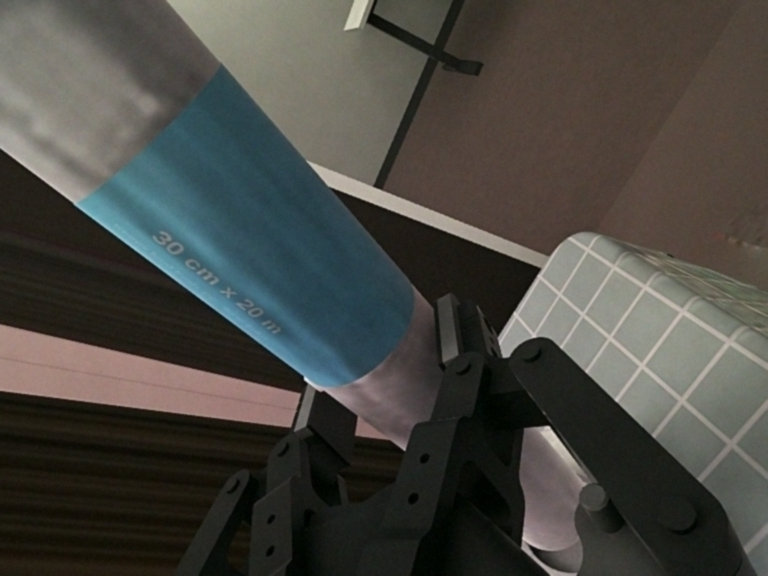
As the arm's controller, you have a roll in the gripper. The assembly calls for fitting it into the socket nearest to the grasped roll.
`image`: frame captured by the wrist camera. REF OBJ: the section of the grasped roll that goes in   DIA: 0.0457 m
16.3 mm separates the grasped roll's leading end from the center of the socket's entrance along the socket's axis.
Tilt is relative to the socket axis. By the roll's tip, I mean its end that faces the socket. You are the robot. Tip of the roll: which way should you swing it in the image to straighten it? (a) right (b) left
b

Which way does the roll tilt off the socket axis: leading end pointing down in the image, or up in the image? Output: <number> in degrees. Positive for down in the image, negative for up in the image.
1

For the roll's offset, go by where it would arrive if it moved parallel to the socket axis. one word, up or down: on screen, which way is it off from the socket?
up

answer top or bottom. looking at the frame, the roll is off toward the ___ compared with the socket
top

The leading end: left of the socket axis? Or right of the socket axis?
Left

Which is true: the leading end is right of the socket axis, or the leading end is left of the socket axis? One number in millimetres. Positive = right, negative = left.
-4.2
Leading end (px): (549,505)
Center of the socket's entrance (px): (565,521)
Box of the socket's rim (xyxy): [520, 476, 614, 573]
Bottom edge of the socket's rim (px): (578,572)
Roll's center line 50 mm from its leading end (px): (513,472)
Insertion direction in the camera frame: [0.45, 0.63, 0.64]
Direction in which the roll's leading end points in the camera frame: [0.56, 0.60, 0.58]
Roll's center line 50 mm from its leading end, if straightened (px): (526,472)
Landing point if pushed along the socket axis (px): (555,515)
